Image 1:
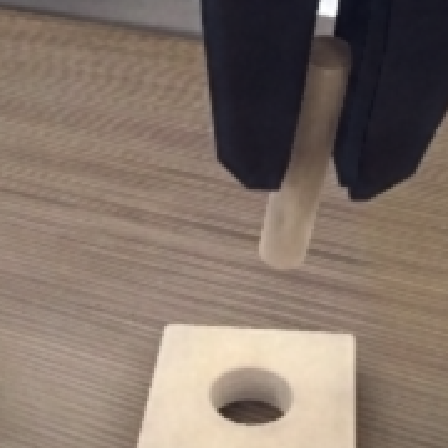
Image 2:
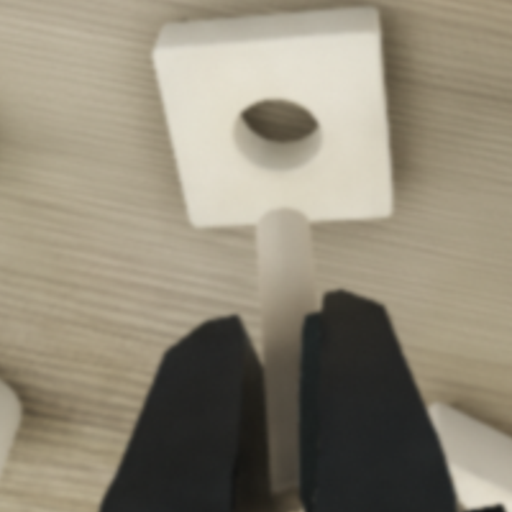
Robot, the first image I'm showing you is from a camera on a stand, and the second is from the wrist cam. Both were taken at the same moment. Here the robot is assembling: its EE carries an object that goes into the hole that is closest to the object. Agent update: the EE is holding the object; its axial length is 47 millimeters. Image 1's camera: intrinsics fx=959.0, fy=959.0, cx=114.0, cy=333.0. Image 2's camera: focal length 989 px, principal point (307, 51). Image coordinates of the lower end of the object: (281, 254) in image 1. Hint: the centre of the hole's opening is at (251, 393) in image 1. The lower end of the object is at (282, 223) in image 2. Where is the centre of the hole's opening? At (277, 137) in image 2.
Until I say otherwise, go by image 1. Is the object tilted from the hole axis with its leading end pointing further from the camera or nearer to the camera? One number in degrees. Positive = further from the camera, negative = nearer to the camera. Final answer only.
+11.0

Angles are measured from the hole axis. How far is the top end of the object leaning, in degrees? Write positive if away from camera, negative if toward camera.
-11.0°

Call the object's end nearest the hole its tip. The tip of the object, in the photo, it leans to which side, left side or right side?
left

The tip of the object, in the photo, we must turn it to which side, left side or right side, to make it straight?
right

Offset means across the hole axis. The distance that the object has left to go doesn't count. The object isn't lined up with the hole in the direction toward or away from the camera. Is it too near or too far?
Too far
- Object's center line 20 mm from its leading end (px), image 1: (299, 177)
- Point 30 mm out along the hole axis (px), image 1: (255, 280)
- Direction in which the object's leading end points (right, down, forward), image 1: [-0.02, 0.62, 0.78]
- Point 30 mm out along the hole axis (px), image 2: (261, 240)
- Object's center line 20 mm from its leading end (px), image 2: (290, 326)
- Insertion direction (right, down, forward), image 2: [0.06, -0.52, 0.85]
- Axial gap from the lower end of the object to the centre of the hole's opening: 32.2 mm
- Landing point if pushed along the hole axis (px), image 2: (296, 112)
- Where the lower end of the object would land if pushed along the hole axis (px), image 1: (274, 377)
